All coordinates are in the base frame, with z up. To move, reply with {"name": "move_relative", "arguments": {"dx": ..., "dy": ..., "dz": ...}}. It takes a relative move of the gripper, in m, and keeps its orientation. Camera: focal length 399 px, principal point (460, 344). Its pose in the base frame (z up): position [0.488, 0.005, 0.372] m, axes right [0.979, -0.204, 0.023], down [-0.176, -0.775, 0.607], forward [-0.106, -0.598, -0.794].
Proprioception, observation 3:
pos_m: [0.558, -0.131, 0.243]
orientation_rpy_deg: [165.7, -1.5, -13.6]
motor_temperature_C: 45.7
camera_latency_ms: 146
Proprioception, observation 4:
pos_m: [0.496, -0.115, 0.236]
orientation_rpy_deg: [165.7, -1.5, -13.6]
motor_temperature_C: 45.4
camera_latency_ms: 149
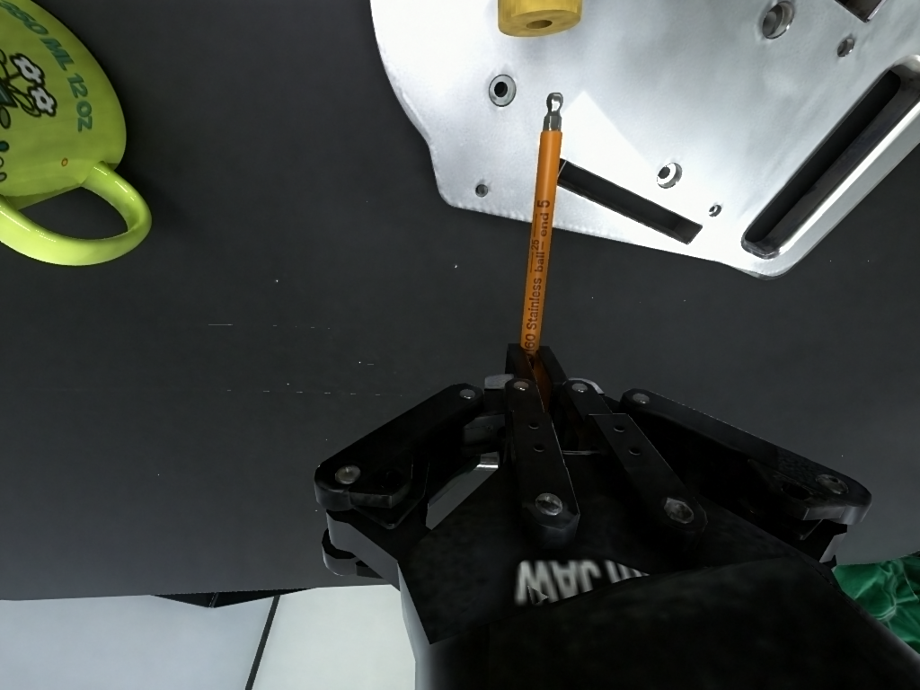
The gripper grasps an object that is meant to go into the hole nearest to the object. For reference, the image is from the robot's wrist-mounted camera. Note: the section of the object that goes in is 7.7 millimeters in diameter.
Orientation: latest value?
[165.7, -1.5, -13.6]
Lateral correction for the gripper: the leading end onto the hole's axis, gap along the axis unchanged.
{"name": "move_relative", "arguments": {"dx": -0.005, "dy": -0.001, "dz": -0.008}}
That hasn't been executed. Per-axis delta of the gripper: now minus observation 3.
[-0.062, 0.016, -0.007]
